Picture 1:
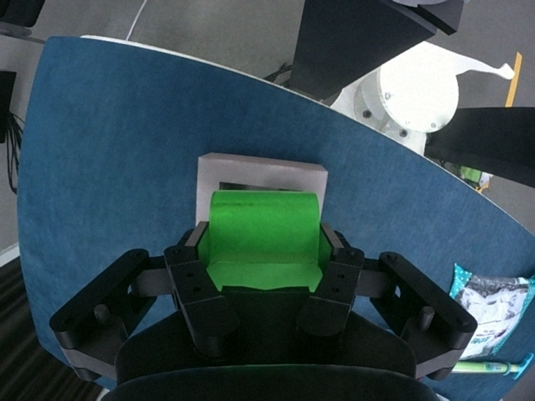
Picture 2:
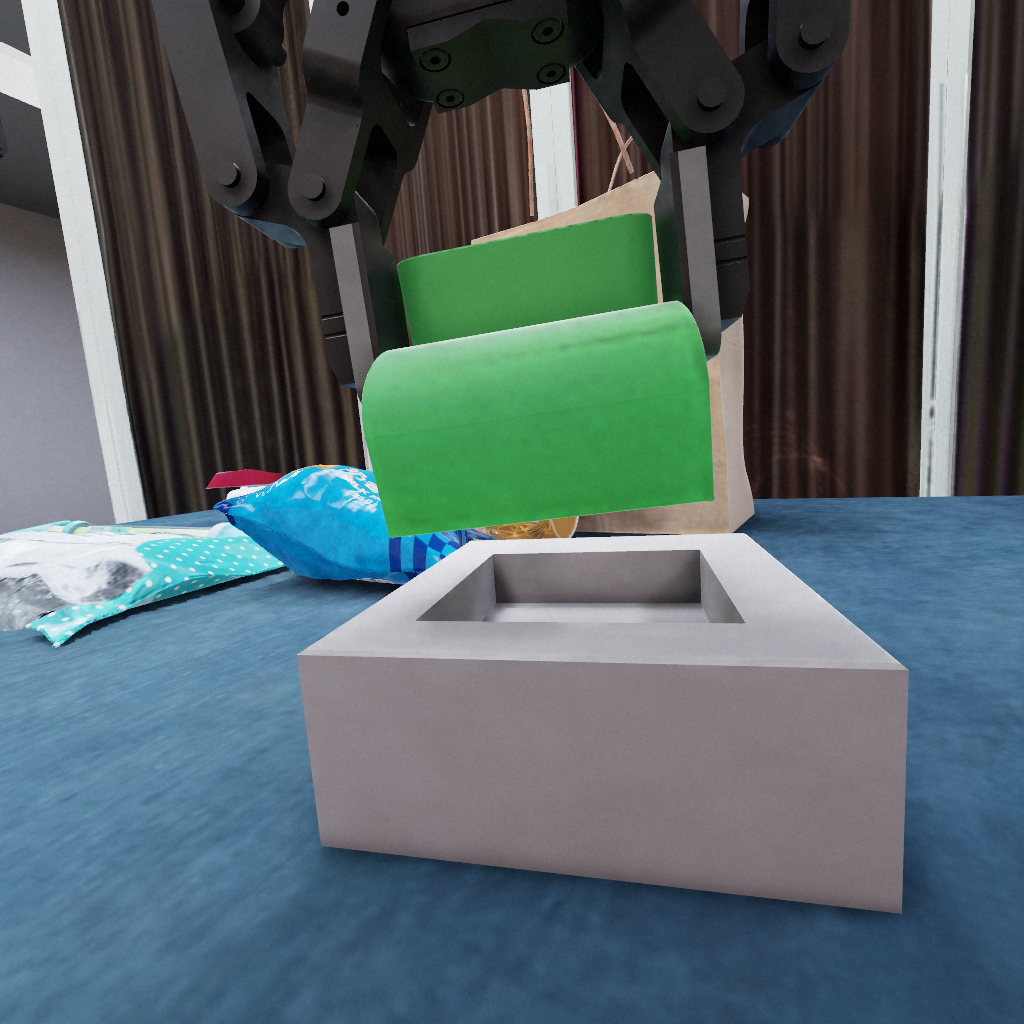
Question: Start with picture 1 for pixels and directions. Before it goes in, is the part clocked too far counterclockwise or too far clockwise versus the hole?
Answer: counterclockwise
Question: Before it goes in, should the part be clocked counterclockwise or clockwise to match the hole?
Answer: clockwise
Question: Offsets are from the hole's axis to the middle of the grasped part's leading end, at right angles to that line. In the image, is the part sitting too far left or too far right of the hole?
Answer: Right
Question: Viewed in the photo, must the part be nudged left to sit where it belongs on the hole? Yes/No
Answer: Yes
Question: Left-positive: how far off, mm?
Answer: -6 mm
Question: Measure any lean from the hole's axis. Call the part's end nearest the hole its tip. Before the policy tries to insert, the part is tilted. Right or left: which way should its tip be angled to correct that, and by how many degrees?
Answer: Right, 2 degrees
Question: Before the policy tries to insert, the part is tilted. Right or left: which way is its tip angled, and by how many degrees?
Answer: Left, 2 degrees
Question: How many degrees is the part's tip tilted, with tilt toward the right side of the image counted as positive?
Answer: -2°
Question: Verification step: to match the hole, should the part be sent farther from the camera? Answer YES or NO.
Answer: YES
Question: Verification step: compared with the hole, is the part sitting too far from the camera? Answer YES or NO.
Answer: NO
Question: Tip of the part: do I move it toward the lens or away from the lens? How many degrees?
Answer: Toward the lens, 11°
